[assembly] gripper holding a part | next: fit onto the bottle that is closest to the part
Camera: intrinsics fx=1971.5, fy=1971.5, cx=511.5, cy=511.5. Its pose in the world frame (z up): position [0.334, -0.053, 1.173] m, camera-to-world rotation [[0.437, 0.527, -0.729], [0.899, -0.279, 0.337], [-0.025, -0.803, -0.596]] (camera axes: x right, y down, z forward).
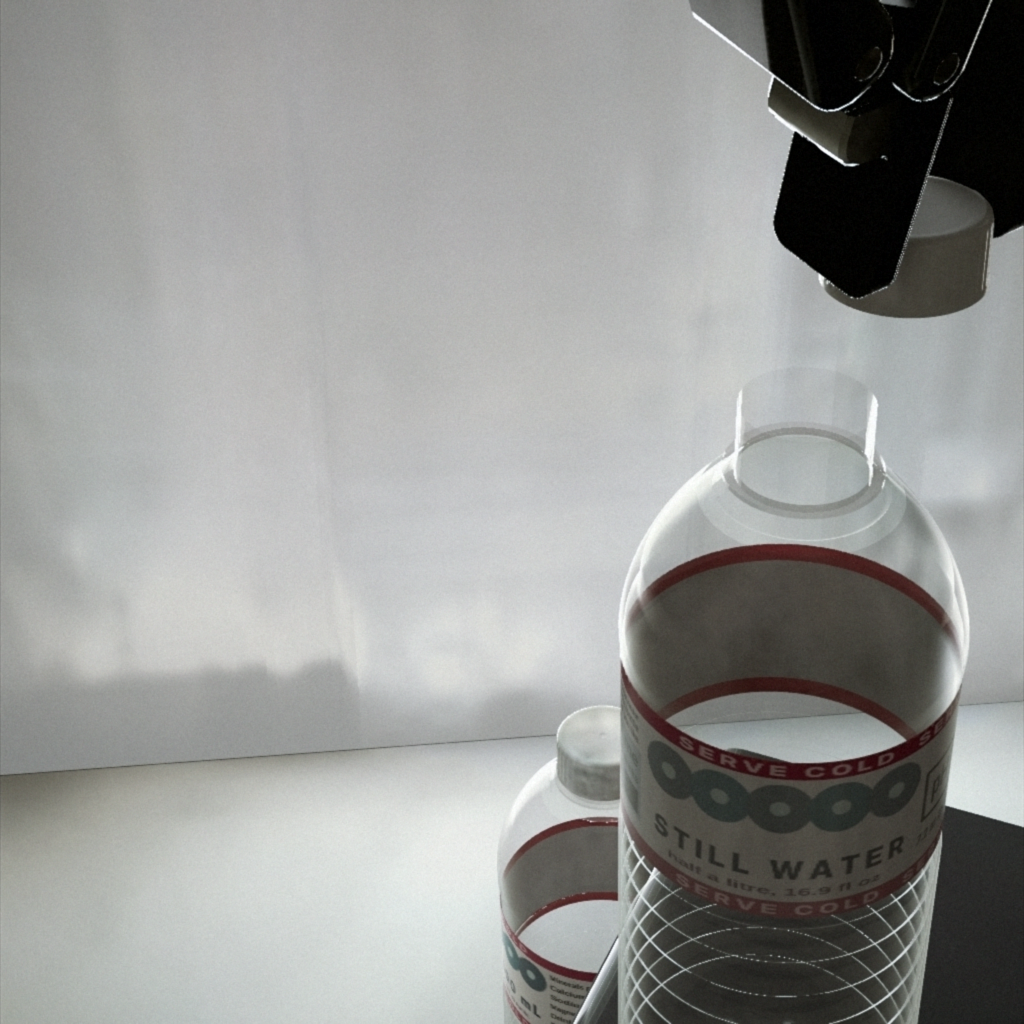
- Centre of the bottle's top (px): (803, 464)
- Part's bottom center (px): (903, 278)
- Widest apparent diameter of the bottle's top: 165 px
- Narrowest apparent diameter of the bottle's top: 94 px
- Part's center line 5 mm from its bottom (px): (906, 250)
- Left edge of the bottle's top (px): (720, 457)
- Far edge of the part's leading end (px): (905, 240)
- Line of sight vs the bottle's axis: 55°
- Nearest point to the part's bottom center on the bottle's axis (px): (817, 281)
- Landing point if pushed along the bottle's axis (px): (884, 461)
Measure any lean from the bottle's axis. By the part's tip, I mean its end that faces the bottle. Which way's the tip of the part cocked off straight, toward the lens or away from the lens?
Toward
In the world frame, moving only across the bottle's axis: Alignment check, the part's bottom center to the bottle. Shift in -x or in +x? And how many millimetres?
-x, 5.8 mm
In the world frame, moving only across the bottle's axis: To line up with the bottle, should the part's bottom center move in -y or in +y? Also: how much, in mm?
-y, 13.1 mm
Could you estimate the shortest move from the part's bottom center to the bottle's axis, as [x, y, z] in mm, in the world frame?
[-5.8, -13.1, 0.0]
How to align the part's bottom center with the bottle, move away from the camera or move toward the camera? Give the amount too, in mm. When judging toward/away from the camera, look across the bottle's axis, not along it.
Toward, 3.1 mm
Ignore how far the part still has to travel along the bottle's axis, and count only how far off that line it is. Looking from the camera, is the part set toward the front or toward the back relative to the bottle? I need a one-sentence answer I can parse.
It is set toward the back.
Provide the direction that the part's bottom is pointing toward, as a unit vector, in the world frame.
[0.05, 0.00, -1.00]
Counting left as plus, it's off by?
-13.9 mm
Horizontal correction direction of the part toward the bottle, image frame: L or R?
L
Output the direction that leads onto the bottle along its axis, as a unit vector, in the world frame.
[0.00, 0.00, -1.00]
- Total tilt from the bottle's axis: 3°
